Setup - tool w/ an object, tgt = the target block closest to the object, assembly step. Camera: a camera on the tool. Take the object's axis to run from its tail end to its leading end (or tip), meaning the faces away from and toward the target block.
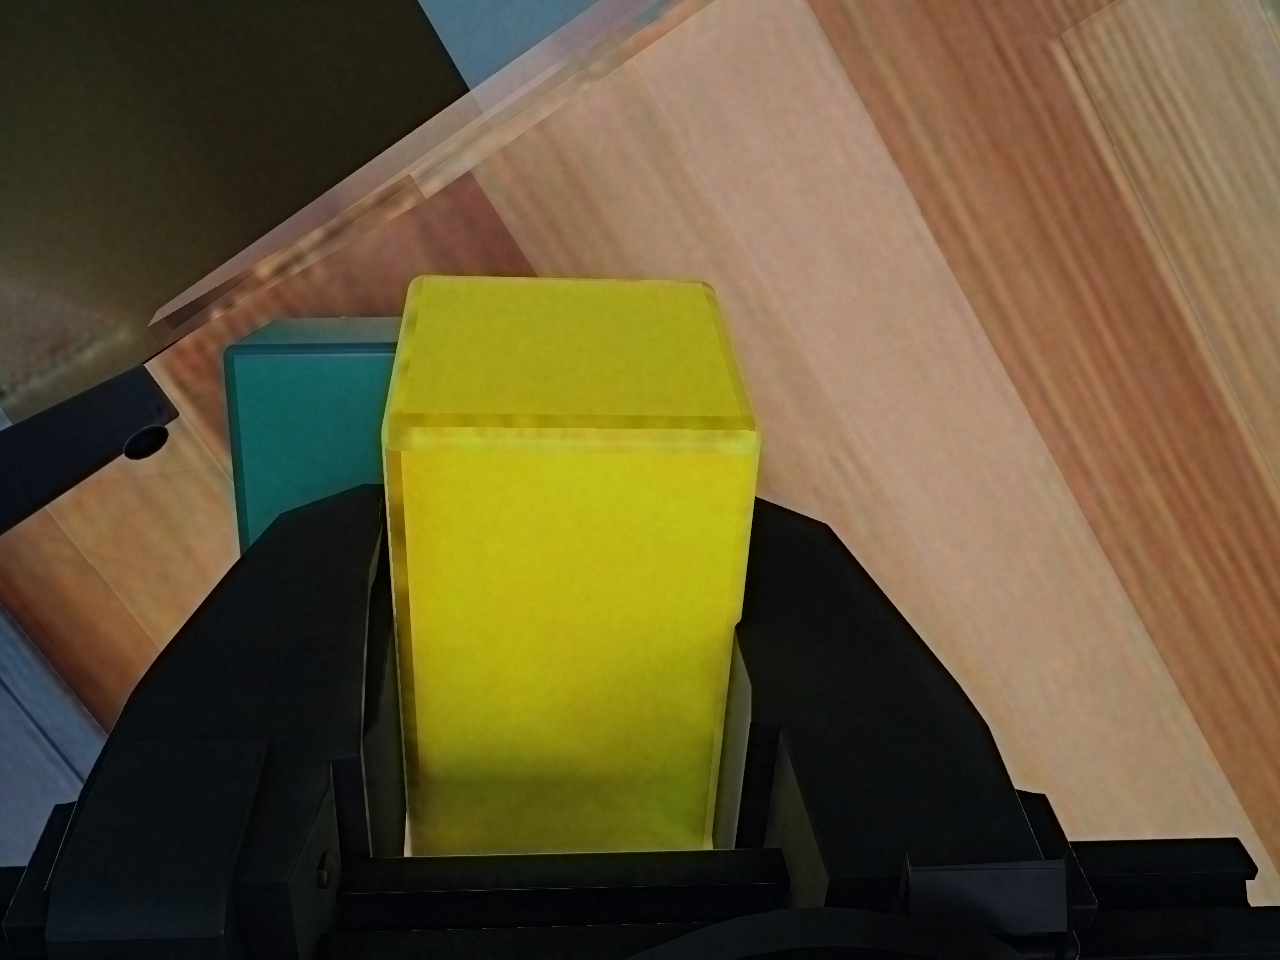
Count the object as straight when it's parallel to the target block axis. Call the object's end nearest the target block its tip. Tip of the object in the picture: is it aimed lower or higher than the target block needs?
higher
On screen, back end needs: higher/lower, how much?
Higher, 17°
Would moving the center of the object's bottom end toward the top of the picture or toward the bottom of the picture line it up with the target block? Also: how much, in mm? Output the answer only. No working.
up, 2.7 mm
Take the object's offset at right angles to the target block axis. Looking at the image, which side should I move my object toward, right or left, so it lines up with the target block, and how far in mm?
Left, 26.1 mm
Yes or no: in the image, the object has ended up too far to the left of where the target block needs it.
No
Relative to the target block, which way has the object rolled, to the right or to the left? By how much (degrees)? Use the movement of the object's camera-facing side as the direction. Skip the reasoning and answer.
right, 1°
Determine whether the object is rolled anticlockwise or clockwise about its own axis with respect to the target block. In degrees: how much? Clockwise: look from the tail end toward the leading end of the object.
clockwise, 1°
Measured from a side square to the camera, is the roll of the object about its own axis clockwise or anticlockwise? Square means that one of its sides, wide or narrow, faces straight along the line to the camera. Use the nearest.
clockwise
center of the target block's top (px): (347, 462)
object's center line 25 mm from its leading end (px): (565, 708)
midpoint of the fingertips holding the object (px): (561, 580)
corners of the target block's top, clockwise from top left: (218, 343), (462, 342), (468, 574), (235, 577)
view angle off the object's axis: 34°
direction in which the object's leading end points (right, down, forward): [-0.07, -0.52, 0.85]
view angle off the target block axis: 16°
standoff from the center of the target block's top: 28.7 mm
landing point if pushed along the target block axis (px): (557, 479)
